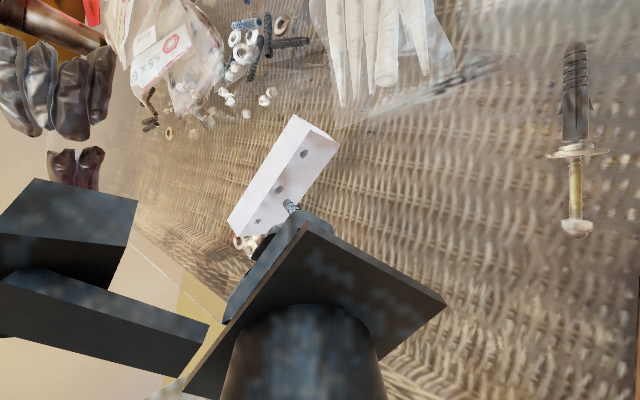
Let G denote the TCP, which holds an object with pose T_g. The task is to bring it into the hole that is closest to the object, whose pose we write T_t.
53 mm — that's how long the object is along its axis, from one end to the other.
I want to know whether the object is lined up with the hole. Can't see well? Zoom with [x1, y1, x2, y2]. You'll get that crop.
[240, 160, 340, 260]
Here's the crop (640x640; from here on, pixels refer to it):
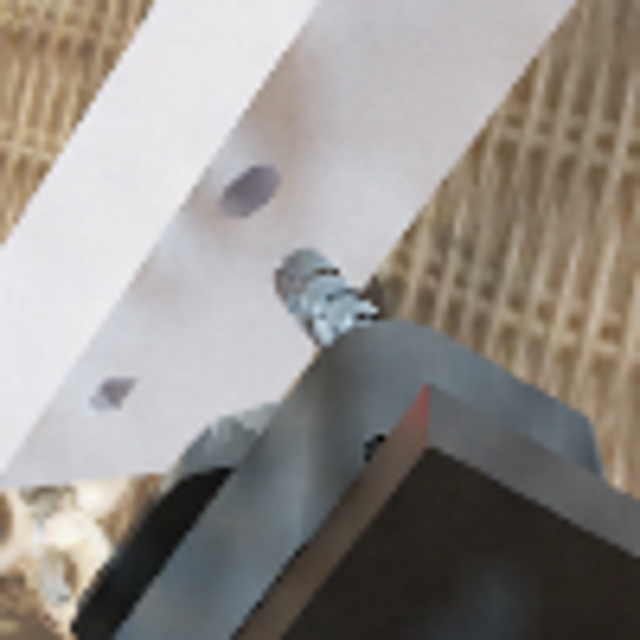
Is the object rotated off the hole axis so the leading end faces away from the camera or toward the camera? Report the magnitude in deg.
Hard to tell from this view: probably between 3° toward and 25° away. I'd look again from closer, or from another side.
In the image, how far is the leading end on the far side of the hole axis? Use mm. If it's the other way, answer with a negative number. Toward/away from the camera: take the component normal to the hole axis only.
-1
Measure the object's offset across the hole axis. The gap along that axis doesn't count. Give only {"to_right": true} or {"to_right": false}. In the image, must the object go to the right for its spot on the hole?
{"to_right": true}
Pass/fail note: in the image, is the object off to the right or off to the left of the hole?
Off to the left
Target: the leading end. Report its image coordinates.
(293, 266)
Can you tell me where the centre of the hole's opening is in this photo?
(250, 192)
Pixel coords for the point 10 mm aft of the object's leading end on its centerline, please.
(333, 315)
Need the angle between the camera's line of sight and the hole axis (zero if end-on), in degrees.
57
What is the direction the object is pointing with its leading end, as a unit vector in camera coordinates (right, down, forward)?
[-0.60, -0.65, 0.47]
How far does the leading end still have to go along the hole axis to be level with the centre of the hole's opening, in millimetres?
14 mm
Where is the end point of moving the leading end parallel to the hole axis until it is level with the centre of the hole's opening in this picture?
(237, 199)
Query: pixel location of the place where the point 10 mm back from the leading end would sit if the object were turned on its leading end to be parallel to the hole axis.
(335, 316)
